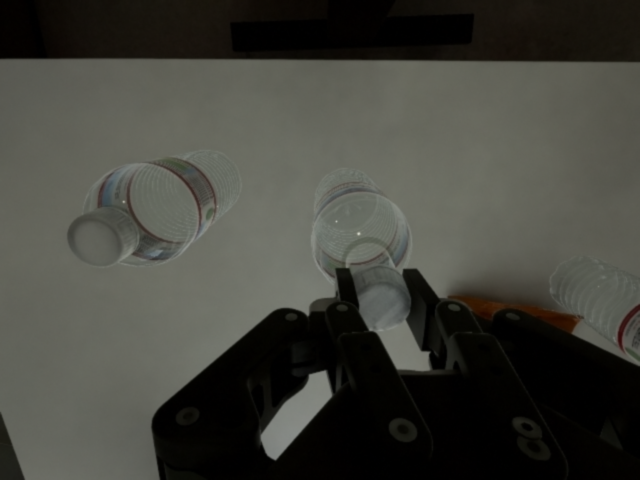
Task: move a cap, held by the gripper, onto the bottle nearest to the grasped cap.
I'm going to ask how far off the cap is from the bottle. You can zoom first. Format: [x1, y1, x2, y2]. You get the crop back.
[310, 210, 430, 330]
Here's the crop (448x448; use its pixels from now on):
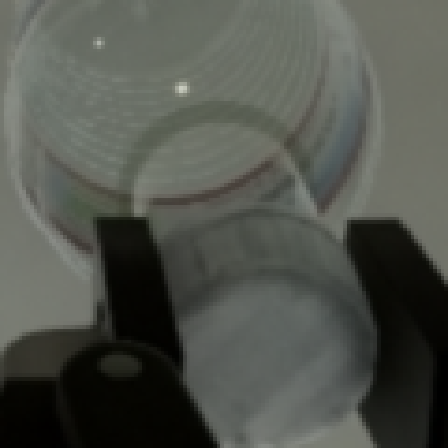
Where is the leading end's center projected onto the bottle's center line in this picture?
[242, 273]
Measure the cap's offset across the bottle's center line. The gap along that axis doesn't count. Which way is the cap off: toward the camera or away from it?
Away from the camera, 3.2 mm.
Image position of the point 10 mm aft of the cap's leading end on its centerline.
[258, 342]
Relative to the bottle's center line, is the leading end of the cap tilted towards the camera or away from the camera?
Towards
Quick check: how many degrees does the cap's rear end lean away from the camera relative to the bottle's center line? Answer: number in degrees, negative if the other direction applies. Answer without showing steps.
8
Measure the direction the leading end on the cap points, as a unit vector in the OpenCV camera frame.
[-0.02, -0.45, 0.90]
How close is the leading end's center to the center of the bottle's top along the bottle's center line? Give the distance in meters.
0.0248 m
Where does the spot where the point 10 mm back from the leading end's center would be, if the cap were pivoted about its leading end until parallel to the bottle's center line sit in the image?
[258, 332]
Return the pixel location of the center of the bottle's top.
[217, 200]
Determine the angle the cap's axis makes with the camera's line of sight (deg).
36
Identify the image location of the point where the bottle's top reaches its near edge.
[186, 109]
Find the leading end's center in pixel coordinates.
[245, 296]
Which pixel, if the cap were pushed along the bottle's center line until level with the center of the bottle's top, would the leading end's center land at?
[220, 220]
